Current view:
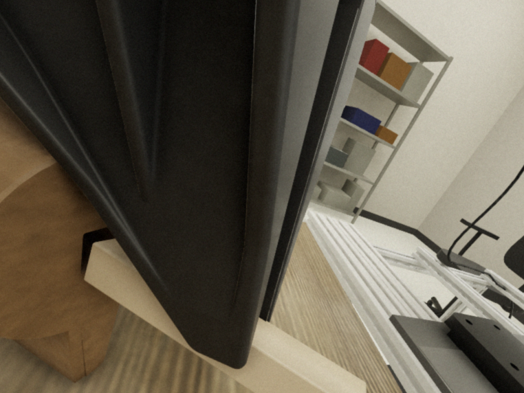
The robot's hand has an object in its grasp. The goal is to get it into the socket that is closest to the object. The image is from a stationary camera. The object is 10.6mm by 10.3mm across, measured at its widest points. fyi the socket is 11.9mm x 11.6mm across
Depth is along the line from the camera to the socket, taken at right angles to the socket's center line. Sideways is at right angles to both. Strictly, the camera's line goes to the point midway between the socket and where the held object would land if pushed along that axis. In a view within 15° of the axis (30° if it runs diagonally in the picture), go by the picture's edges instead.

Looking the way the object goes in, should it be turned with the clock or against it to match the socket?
Against it
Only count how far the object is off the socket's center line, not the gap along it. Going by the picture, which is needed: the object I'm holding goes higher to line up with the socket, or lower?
higher
